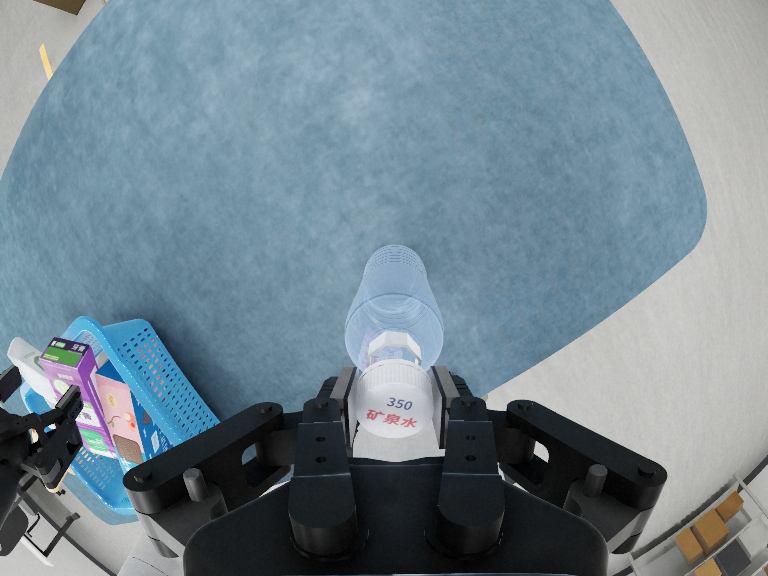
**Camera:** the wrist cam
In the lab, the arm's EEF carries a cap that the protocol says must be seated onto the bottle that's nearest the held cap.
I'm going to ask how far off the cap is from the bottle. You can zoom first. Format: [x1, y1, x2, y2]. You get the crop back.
[330, 320, 460, 450]
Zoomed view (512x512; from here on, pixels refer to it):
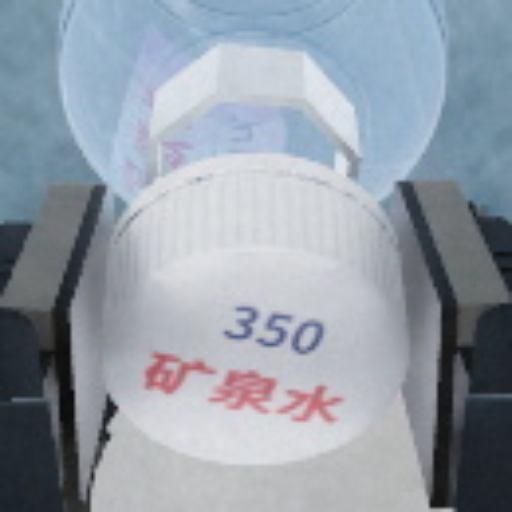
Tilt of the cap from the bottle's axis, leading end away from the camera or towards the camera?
Towards
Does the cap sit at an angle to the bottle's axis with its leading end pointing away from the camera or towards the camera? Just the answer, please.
Towards
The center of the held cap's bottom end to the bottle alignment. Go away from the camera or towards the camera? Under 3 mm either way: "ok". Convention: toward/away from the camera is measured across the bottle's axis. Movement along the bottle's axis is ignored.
ok
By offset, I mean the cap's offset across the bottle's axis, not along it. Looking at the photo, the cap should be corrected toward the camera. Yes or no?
Yes
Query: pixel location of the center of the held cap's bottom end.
[253, 266]
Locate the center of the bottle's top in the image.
[250, 187]
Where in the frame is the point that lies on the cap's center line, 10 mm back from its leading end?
[254, 326]
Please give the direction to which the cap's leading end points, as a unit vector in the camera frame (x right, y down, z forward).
[0.01, -0.42, 0.91]
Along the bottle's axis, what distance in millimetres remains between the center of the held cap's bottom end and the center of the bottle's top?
13.8 mm
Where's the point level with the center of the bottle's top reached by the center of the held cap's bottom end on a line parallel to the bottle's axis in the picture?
[254, 203]
